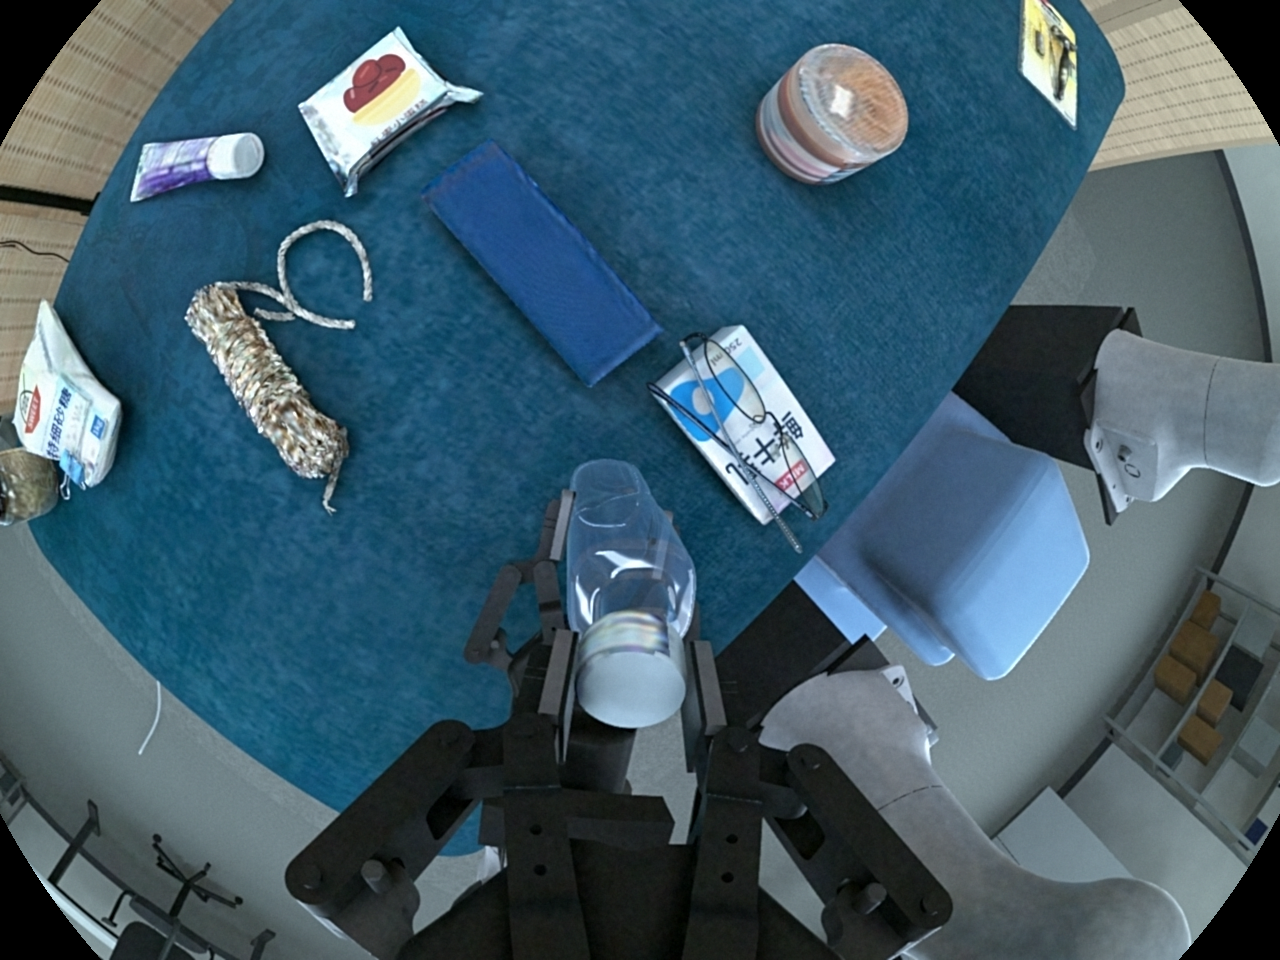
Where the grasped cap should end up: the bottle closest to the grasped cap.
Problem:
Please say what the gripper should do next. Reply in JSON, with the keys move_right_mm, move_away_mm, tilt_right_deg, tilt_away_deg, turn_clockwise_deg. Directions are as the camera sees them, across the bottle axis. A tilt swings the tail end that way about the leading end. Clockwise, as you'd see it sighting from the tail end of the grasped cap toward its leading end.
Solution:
{"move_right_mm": 4.2, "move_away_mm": 0.5, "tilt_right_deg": 8, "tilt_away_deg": -5, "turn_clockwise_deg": 0}
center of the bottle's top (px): [642, 641]
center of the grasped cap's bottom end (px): [631, 652]
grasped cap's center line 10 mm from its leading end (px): [631, 673]
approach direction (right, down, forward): [-0.13, -0.26, 0.96]
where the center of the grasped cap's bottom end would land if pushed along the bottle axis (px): [629, 643]
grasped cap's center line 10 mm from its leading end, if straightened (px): [635, 670]
